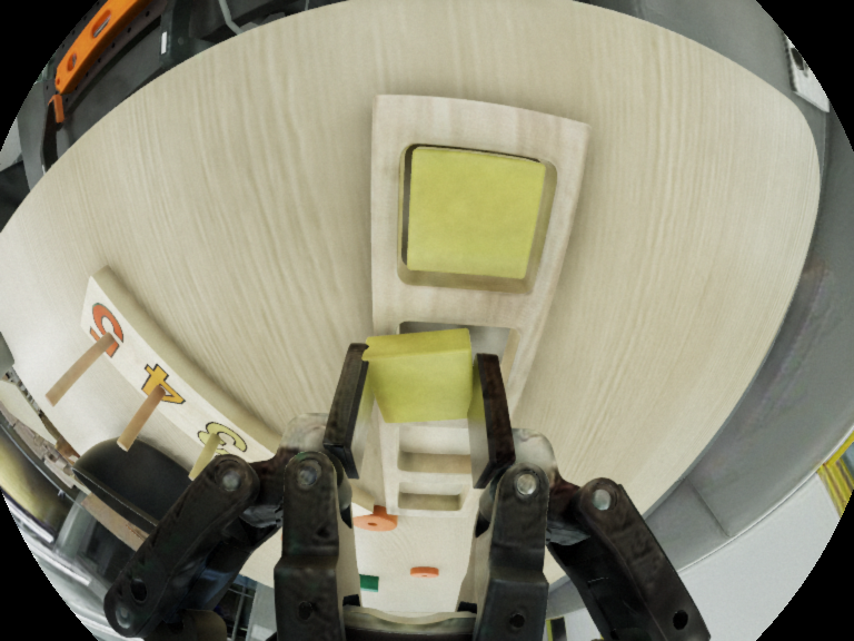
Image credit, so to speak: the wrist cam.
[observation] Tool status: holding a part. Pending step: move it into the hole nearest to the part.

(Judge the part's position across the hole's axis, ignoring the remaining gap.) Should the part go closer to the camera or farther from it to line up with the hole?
Farther
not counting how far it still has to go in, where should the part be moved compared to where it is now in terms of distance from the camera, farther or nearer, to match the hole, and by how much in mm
farther, 3 mm
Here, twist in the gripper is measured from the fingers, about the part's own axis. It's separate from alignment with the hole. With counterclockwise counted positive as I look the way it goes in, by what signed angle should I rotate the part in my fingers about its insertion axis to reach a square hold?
-12°
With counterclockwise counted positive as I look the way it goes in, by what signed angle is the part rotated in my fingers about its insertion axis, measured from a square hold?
12°
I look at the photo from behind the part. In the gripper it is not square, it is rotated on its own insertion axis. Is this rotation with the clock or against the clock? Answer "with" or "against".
against
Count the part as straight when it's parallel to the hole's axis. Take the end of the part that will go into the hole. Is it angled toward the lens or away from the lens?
Toward the lens
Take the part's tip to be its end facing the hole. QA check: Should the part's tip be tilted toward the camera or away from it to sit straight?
The tip should be tilted 3° away from the camera.
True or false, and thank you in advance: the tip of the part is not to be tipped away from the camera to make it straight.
False
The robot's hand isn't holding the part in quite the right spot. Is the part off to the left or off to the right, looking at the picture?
It's off to the left.
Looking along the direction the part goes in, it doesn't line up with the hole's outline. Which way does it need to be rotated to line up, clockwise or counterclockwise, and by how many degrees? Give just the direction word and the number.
clockwise 12
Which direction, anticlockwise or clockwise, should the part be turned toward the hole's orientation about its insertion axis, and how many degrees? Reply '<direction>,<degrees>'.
clockwise,12
